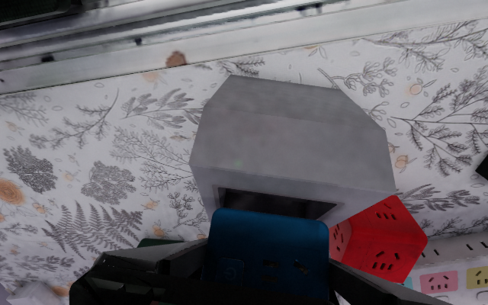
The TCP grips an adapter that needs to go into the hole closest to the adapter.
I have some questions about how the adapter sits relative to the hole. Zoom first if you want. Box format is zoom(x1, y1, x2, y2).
zoom(150, 45, 410, 305)
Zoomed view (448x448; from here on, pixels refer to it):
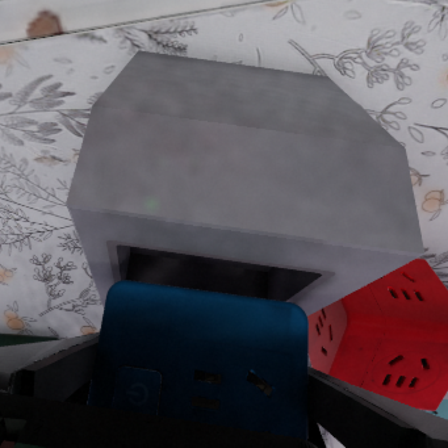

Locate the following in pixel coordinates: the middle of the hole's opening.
(204, 285)

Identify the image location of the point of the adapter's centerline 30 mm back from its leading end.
(192, 391)

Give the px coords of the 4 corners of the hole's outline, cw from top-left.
(115, 244), (324, 273), (267, 314), (122, 293)

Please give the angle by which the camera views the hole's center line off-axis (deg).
75°

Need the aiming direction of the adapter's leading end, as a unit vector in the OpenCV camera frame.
[0.14, -0.93, 0.35]

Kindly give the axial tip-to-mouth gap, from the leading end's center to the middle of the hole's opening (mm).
6 mm

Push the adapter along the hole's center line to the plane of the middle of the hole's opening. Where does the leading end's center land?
(202, 283)

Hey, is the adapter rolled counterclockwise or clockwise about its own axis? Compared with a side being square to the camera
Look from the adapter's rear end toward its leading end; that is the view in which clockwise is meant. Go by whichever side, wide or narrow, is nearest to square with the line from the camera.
Clockwise

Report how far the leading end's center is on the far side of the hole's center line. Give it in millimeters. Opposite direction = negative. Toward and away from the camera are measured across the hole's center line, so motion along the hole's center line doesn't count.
-3

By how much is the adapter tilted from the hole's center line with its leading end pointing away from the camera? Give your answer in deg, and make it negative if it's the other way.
-8

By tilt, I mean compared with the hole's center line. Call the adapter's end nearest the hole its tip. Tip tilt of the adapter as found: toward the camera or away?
As found, the tip is tilted 8° toward the camera.

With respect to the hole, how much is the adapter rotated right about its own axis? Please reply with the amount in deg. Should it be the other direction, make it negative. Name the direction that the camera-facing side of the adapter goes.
-3

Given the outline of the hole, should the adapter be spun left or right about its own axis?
Right

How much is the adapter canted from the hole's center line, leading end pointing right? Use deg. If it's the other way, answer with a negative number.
1
